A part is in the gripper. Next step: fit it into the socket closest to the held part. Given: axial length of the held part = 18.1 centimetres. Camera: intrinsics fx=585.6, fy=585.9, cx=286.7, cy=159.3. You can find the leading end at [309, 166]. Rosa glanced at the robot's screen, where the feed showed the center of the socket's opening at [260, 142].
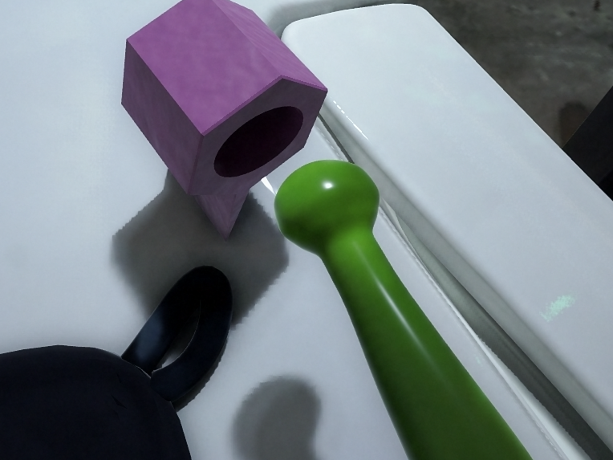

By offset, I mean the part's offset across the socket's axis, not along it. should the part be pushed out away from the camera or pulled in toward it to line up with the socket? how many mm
pushed out away from the camera, 11.9 mm

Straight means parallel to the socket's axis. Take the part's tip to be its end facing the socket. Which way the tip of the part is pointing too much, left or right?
It points too much to the right.
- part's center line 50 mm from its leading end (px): [435, 431]
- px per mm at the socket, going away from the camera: 2.0
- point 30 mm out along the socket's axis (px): [345, 244]
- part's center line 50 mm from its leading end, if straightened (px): [501, 388]
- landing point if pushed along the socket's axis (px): [259, 109]
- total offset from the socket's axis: 1.27 cm
